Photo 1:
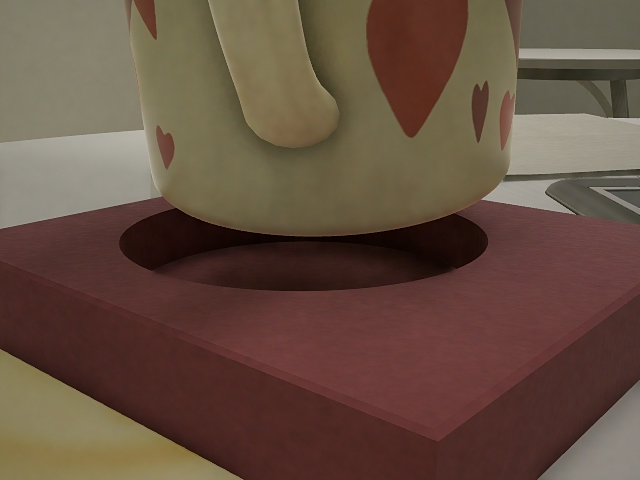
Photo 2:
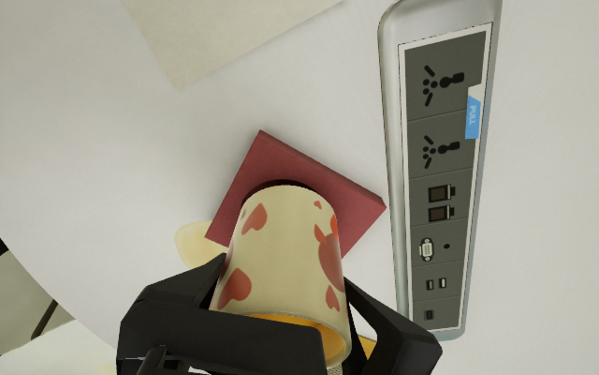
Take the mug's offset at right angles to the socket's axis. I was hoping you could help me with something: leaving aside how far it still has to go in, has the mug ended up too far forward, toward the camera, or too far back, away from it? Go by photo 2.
forward

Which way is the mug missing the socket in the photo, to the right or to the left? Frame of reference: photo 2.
It's missing it to the right.

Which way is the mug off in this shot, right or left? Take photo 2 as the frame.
It's off to the right.

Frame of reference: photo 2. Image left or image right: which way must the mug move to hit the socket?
Image left

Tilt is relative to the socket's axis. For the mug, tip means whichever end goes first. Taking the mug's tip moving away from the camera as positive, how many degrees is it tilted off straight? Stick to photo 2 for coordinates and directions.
-10°
